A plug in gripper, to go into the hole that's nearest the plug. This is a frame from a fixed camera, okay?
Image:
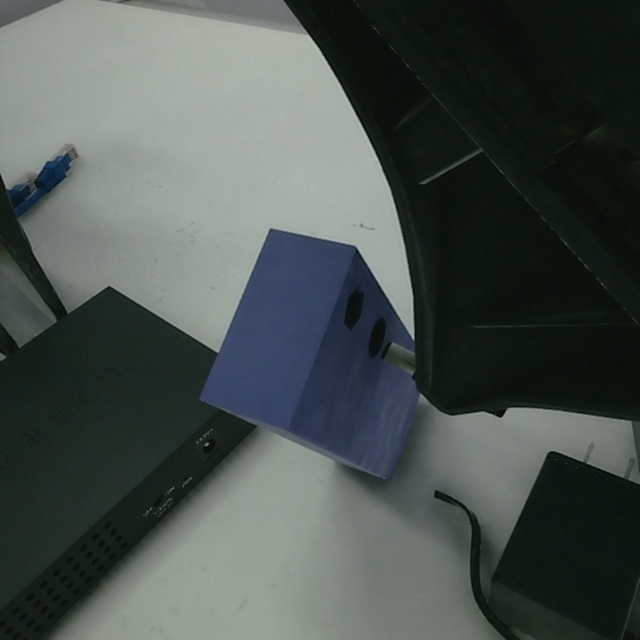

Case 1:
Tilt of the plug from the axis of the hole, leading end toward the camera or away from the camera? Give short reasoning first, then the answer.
If it were straight, the plug would be seen about 72° from end-on
It's seen about 86° from end-on
Its tail end leans 86 - 72 = 14° away from the camera, so its leading end points toward the camera
Answer: Toward

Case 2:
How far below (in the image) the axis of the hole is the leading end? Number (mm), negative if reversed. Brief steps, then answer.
Leading end at x=384, y=349, hole at x=377, y=337
Gap along the axis ≈ 3.5 mm
Pushed straight in, it lands at x=373, y=346
Its miss has a component of 9.2 px down in the image
Scale that way ≈ 3.55 px/mm
Offset = 9.2 / 3.55 = 2.6 mm
Answer: 2.6

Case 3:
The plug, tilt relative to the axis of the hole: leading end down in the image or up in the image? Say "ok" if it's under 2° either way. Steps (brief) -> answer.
Leading end at x=384, y=349
30 mm back along its center line: x=484, y=400
If it were straight, that would be at x=492, y=379
The difference has a component of 22.9 px down in the image
At about 3.79 px/mm, that's 22.9 / 3.79 = 6.0 mm
Its tail end leans asin(6.0 / 30) = 12° that way, so its leading end points up in the image
Answer: Up

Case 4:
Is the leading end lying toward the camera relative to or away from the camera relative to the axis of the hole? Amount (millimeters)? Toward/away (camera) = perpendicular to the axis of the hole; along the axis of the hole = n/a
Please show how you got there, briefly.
Leading end at x=384, y=349, hole at x=377, y=337
Gap along the axis ≈ 3.5 mm
Pushed straight in, it lands at x=373, y=346
Its miss has a component of 1.6 px toward the camera
Scale that way ≈ 1.14 px/mm
Offset = 1.6 / 1.14 = 1.4 mm
Answer: Toward, 1.4 mm

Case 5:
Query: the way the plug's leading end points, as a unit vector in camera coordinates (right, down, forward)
[-0.88, -0.45, 0.18]

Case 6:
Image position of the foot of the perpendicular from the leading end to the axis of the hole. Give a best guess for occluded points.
x=388, y=340
